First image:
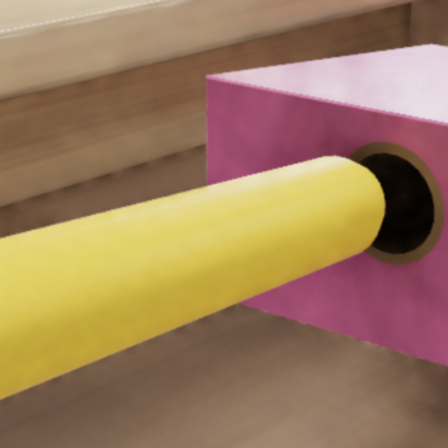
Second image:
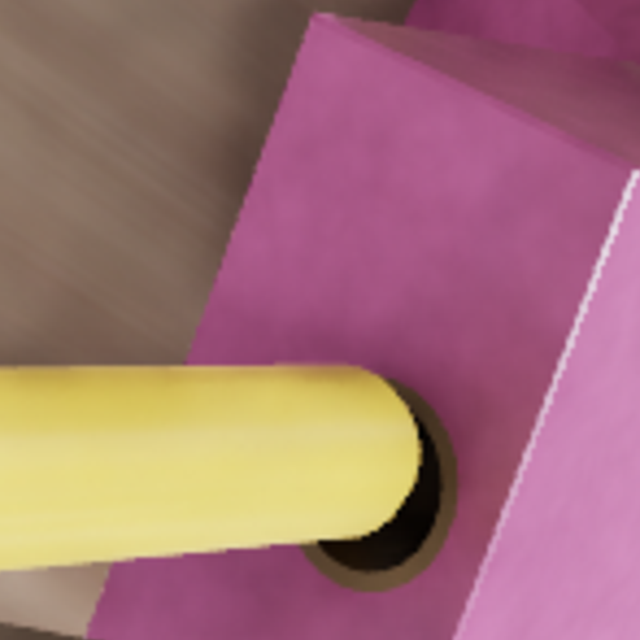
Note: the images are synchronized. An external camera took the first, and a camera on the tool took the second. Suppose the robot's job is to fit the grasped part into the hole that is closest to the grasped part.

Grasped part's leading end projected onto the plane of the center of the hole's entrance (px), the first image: [369, 194]
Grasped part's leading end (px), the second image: [363, 450]
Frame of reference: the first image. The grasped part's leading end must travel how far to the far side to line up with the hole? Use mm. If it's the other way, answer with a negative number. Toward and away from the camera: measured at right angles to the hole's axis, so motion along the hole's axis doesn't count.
-3
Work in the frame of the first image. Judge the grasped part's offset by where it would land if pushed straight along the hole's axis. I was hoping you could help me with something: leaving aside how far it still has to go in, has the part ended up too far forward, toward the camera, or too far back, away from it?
back
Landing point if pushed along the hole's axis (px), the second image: [388, 449]
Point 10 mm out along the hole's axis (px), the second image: [303, 487]
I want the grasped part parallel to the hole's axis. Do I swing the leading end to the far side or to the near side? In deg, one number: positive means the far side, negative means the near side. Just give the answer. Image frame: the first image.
-0.5
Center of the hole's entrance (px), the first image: [389, 204]
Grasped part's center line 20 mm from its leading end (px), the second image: [228, 459]
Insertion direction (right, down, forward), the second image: [0.59, 0.10, 0.80]
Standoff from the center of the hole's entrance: 4 mm
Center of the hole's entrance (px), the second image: [368, 482]
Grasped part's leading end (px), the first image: [352, 200]
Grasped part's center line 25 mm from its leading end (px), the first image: [217, 245]
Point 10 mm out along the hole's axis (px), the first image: [344, 221]
